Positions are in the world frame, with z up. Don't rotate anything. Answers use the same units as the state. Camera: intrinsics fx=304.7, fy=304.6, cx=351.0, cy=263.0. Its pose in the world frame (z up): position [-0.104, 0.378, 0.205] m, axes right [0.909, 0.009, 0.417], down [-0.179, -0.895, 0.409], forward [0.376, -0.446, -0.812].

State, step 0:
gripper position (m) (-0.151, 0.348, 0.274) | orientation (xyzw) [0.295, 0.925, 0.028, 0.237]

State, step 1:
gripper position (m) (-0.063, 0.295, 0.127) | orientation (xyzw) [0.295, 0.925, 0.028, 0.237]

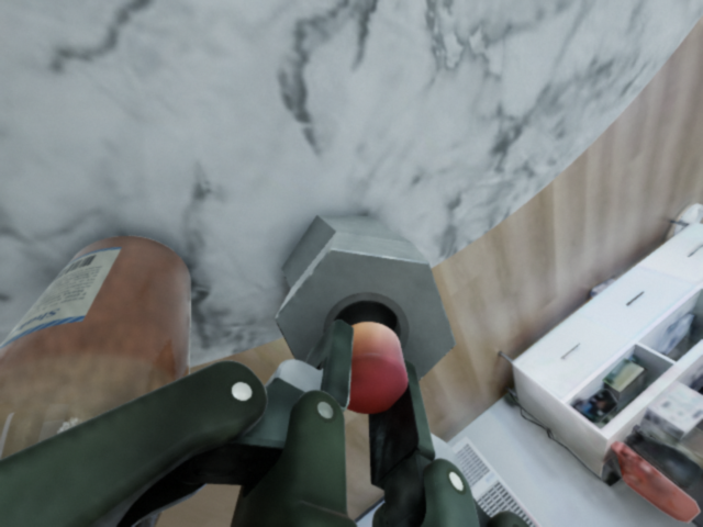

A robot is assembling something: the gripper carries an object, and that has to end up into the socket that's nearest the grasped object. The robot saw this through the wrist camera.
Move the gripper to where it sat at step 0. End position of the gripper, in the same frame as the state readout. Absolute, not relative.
(-0.151, 0.348, 0.274)

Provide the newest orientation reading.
[0.295, 0.925, 0.028, 0.237]

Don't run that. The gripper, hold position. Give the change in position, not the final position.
(0.000, 0.000, 0.000)
